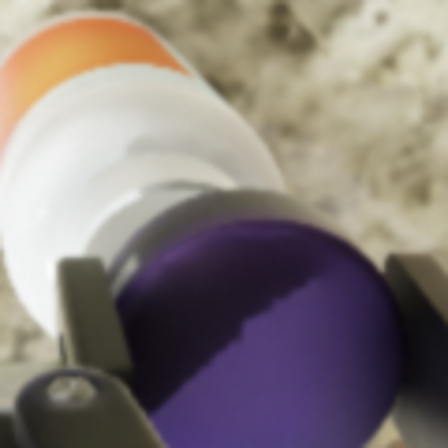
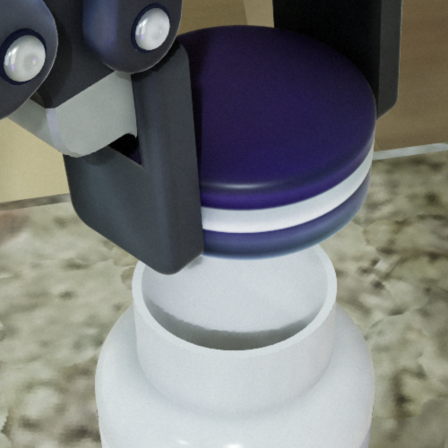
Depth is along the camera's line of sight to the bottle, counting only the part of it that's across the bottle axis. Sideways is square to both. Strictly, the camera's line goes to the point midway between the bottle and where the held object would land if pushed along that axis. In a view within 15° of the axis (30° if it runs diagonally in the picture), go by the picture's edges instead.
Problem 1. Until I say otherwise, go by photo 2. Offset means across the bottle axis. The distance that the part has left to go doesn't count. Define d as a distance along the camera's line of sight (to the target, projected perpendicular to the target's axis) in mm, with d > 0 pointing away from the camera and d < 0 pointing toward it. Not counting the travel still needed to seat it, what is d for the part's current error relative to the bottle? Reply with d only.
5
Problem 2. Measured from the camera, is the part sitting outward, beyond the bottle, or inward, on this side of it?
Outward
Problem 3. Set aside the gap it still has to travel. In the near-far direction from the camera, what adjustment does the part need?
Move it nearer the camera.
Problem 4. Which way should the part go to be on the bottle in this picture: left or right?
left
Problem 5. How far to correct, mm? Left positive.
1 mm
